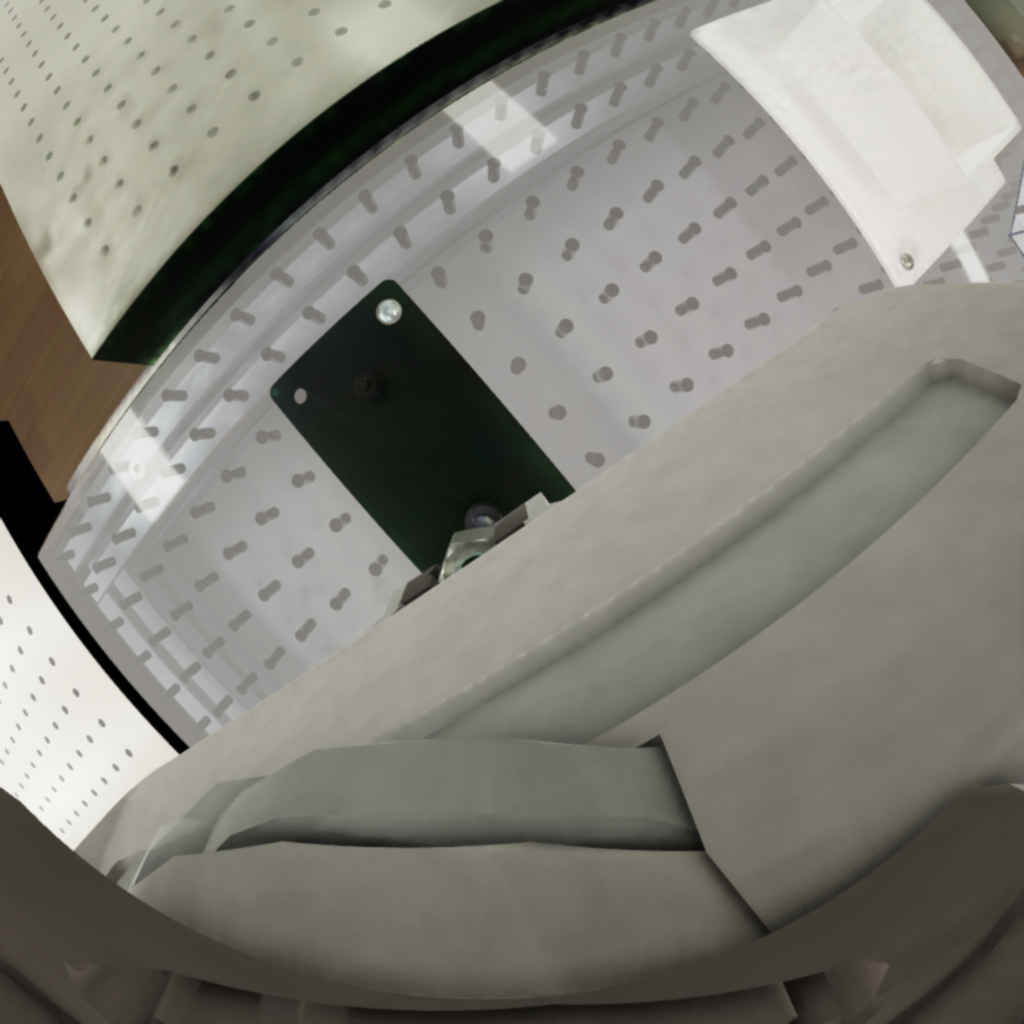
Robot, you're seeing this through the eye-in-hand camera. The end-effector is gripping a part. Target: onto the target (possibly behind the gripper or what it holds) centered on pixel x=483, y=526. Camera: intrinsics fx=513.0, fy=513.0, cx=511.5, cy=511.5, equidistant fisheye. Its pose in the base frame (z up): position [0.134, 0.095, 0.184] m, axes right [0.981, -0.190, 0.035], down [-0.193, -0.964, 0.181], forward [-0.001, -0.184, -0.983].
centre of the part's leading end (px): (480, 561)
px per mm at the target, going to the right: 2.7
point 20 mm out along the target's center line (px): (481, 539)
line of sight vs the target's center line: 12°
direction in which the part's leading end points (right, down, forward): [-0.04, -0.27, 0.96]
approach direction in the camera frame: [-0.03, -0.18, 0.98]
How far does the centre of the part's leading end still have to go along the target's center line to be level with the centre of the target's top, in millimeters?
Can't tell exactly when looking along the axis: probably 47 to 67 mm. A side view would settle it.
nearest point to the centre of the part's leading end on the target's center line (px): (479, 569)
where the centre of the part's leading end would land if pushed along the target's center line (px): (484, 520)
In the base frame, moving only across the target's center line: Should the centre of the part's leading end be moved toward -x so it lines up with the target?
yes
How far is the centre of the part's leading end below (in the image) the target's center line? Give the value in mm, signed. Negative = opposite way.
-2.3
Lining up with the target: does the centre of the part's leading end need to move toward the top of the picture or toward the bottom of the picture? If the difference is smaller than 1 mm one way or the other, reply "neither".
down
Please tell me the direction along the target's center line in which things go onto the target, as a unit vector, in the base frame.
[0.00, 0.00, -1.00]
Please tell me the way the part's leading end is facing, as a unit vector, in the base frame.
[0.01, 0.09, -1.00]
